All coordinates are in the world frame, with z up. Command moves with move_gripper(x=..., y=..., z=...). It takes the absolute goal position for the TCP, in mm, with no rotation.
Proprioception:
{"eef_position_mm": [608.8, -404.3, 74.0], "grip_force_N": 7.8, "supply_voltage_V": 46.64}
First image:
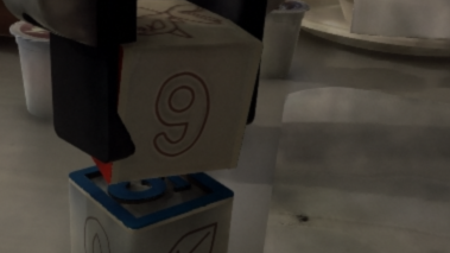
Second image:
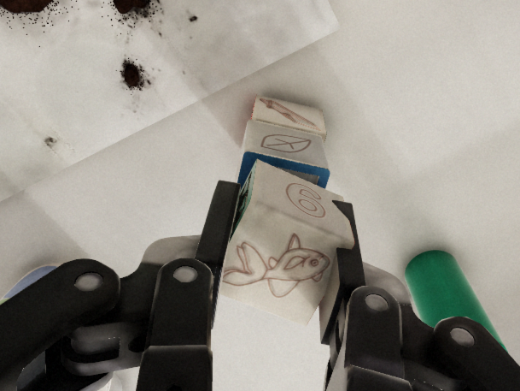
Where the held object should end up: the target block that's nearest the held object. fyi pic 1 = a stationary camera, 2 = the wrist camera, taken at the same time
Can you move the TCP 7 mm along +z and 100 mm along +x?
move_gripper(x=708.8, y=-404.3, z=81.0)
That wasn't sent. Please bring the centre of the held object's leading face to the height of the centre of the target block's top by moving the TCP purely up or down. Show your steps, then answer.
Now at [608.8, -404.3, 74.0]
Move by [0.0, 0.0, -10.2]
x: 608.8 + 0.0 = 608.8
y: -404.3 + 0.0 = -404.3
z: 74.0 - 10.2 = 63.8
Answer: move_gripper(x=608.8, y=-404.3, z=63.8)
